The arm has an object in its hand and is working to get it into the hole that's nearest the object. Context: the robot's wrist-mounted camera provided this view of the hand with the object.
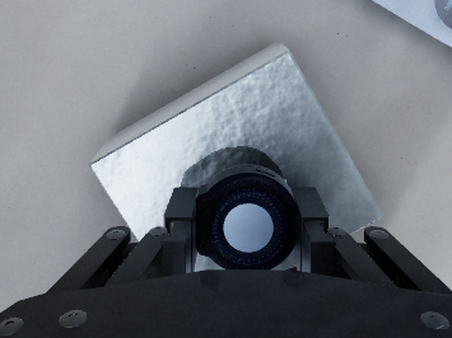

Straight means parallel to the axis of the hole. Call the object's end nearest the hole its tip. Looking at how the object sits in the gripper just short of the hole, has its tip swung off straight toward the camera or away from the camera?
Its tip has swung 3° away from the camera.

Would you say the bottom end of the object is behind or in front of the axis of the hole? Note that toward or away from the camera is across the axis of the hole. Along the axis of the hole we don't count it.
behind

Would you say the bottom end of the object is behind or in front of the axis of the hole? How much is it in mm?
3.4 mm behind
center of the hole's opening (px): (233, 196)
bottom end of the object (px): (244, 211)
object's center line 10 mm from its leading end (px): (244, 225)
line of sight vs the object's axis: 21°
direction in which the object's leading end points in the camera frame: [0.00, -0.06, 1.00]
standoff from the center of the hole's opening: 3.8 mm
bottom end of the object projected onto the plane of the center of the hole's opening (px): (243, 206)
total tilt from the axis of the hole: 4°
